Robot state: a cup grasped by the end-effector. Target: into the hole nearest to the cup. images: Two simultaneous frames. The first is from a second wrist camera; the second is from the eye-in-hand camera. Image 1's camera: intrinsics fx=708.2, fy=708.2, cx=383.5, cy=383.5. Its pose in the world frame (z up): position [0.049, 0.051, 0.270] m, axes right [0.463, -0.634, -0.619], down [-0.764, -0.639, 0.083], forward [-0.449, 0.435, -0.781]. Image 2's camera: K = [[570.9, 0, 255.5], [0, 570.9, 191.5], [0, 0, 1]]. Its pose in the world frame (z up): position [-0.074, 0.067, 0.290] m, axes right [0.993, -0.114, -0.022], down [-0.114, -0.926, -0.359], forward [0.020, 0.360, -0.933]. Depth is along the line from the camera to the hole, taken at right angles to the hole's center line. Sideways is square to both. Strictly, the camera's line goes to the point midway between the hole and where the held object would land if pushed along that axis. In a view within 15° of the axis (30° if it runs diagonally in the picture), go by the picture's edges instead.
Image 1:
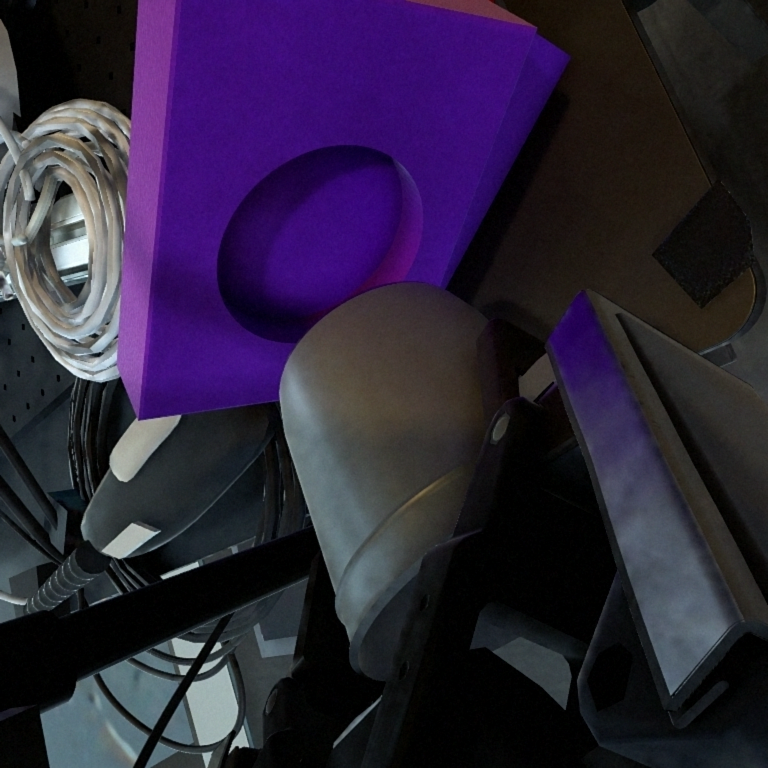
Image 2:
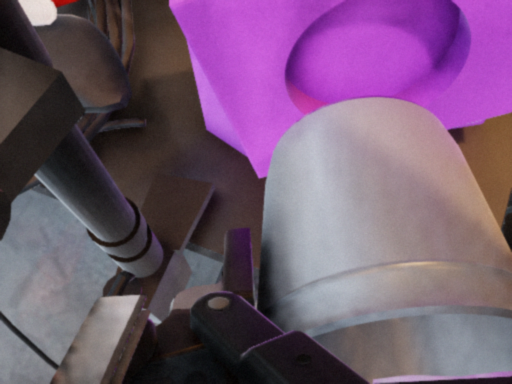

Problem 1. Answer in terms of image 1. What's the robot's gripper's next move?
Swing the cup's tail end 4° to the right, pivoting on its leading end. Move the cup 8.0 mm to the right and 12.3 mm toward the viewer. Then guide it straight in.
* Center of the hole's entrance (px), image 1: (326, 253)
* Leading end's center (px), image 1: (374, 361)
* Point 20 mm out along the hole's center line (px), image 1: (357, 292)
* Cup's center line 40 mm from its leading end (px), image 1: (443, 471)
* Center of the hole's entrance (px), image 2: (376, 66)
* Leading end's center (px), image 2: (357, 155)
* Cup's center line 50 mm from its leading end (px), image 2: (384, 293)
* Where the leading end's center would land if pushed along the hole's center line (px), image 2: (338, 83)
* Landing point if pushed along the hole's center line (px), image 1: (323, 294)

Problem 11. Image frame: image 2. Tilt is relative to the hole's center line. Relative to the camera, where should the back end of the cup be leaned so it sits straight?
Away from the camera

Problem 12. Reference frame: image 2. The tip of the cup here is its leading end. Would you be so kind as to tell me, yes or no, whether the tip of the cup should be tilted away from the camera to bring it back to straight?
No
